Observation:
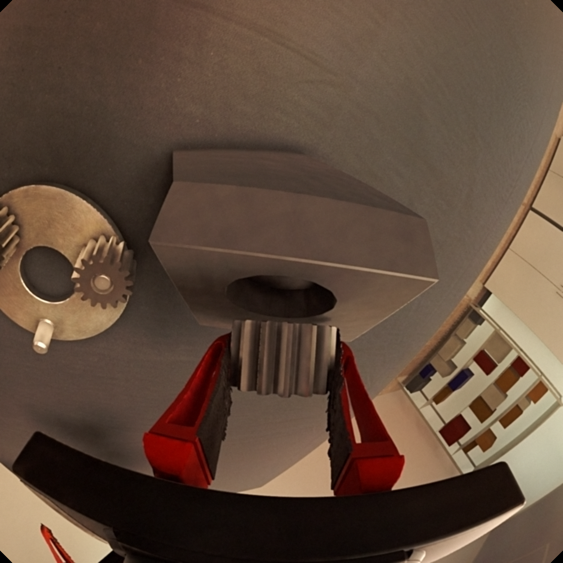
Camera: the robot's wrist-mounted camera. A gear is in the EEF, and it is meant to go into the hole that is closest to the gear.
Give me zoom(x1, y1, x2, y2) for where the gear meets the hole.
zoom(170, 220, 370, 420)
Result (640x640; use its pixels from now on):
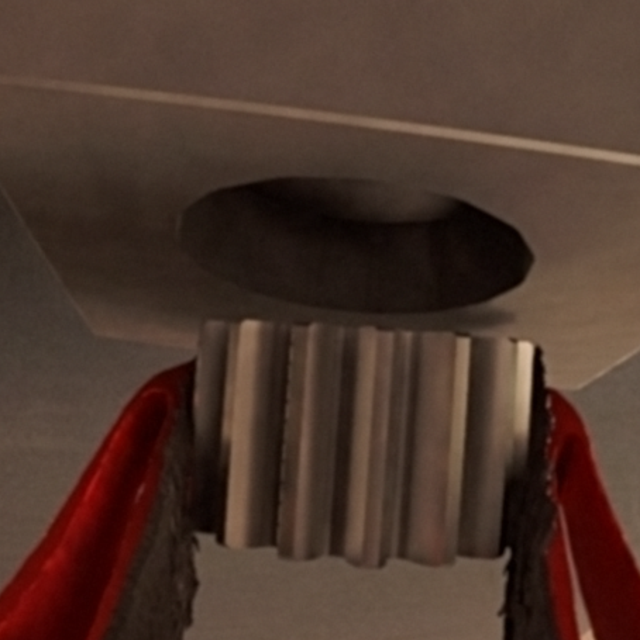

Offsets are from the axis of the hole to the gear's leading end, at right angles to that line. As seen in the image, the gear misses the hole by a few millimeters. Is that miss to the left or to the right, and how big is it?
To the right, 2.5 mm

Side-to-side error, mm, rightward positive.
2.5 mm

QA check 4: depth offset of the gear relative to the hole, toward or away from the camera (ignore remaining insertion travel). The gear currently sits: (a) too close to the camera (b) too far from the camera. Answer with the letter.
b

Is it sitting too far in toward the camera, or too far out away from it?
Too far out away from it

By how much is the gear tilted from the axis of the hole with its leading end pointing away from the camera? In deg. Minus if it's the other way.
-13
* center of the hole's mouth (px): (353, 258)
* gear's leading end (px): (365, 335)
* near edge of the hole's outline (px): (358, 177)
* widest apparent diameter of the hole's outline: 357 px
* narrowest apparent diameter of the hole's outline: 133 px
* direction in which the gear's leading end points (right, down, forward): [0.07, -0.98, 0.21]
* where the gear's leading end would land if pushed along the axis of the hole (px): (371, 268)
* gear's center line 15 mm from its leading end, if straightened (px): (354, 451)
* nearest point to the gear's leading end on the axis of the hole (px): (346, 327)
